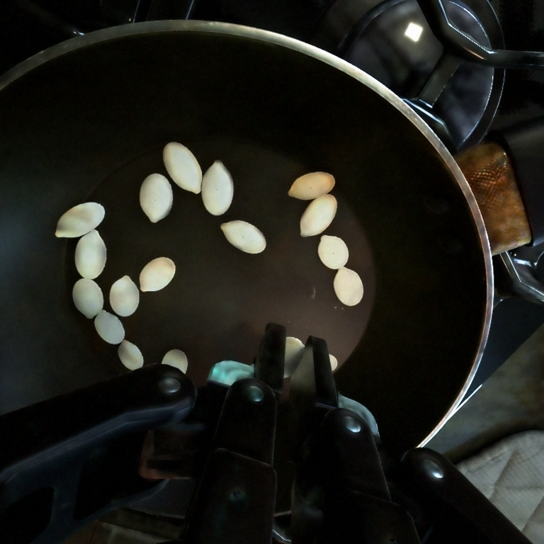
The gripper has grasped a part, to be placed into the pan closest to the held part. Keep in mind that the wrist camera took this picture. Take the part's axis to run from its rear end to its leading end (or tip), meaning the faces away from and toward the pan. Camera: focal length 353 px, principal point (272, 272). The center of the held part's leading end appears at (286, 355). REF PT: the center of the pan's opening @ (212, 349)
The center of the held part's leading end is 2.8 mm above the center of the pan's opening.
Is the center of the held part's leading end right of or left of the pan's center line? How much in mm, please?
27 mm right

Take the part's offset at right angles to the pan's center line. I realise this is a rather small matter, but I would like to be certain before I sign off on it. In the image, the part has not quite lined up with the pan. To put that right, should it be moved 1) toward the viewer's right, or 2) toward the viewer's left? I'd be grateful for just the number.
2

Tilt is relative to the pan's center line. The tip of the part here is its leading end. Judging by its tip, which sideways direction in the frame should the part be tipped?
Left

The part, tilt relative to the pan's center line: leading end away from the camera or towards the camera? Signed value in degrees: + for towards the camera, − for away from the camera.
9.1

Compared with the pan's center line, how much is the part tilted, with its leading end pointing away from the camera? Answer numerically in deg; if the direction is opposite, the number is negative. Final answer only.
-9.1

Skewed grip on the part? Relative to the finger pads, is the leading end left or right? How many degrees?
0.4 degrees right
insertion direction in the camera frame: [-0.01, -0.43, 0.90]
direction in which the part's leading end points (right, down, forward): [0.15, -0.55, 0.82]
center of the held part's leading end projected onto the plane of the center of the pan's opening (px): (286, 350)
